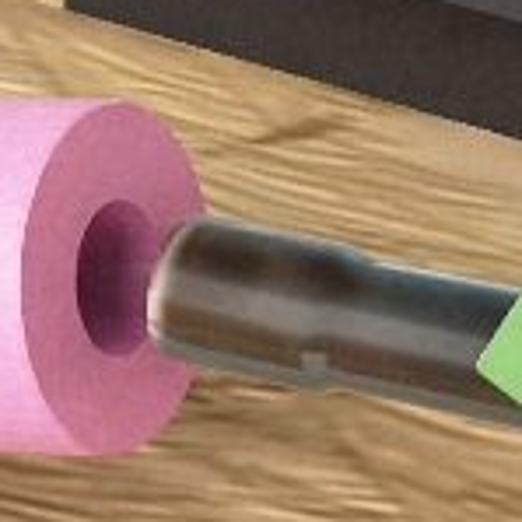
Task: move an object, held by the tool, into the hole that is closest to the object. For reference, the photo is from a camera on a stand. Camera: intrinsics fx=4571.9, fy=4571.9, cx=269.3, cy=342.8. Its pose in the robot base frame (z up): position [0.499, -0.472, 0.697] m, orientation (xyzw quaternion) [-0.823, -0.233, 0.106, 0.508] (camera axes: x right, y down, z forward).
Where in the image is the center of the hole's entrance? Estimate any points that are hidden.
[119, 278]
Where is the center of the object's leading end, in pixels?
[181, 285]
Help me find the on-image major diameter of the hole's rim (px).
158
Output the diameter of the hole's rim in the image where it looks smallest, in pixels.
86
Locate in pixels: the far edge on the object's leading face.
[215, 285]
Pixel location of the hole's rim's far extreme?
[161, 279]
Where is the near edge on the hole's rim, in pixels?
[75, 276]
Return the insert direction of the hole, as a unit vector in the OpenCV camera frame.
[-0.85, -0.03, 0.52]
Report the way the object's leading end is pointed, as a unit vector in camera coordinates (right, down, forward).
[-0.88, -0.19, 0.43]
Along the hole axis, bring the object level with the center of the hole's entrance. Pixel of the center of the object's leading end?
[109, 283]
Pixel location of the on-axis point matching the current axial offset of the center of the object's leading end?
[190, 280]
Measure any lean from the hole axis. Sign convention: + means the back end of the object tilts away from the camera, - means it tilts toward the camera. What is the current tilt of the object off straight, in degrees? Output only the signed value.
+5
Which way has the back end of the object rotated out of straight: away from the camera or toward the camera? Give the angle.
Away from the camera, 5°
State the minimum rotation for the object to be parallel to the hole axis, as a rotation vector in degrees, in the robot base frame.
[0, -11, -1]
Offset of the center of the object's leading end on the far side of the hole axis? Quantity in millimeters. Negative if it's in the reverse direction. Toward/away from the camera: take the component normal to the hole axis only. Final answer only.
-1.7
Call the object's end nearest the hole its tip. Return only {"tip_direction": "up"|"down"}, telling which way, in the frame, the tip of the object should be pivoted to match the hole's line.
{"tip_direction": "down"}
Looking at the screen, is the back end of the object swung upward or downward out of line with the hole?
downward
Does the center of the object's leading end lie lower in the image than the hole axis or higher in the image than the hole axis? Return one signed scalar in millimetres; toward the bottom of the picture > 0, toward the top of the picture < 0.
0.6
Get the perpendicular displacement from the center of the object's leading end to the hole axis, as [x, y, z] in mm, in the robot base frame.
[0.0, 1.7, -0.1]
